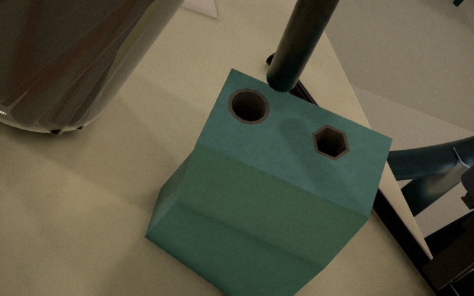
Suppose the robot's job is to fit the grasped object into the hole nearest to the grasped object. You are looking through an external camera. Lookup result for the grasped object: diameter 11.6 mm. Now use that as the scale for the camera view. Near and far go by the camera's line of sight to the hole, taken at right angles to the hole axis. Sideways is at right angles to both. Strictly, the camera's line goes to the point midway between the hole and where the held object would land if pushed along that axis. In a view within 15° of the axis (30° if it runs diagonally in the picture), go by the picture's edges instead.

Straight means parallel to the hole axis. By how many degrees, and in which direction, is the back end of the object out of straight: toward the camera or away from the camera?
11°, toward the camera
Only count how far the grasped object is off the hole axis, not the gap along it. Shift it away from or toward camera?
Toward
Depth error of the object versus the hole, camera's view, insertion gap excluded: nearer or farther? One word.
farther
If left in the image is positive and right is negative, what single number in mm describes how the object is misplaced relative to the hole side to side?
-6.8 mm
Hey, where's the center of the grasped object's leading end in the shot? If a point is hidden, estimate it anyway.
(281, 77)
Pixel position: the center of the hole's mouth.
(248, 106)
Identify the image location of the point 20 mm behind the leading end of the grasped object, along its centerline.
(292, 53)
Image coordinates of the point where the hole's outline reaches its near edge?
(242, 119)
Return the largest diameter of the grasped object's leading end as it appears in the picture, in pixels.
31
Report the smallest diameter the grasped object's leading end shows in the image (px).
28
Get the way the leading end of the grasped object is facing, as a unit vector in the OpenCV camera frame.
[-0.14, 0.32, 0.94]
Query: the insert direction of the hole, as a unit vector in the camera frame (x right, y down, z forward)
[-0.21, 0.48, 0.85]
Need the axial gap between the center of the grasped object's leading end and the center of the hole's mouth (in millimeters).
19.4
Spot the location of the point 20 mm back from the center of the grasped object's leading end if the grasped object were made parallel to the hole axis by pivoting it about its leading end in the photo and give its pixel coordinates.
(297, 45)
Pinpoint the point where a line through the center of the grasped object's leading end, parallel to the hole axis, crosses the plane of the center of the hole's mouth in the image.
(268, 105)
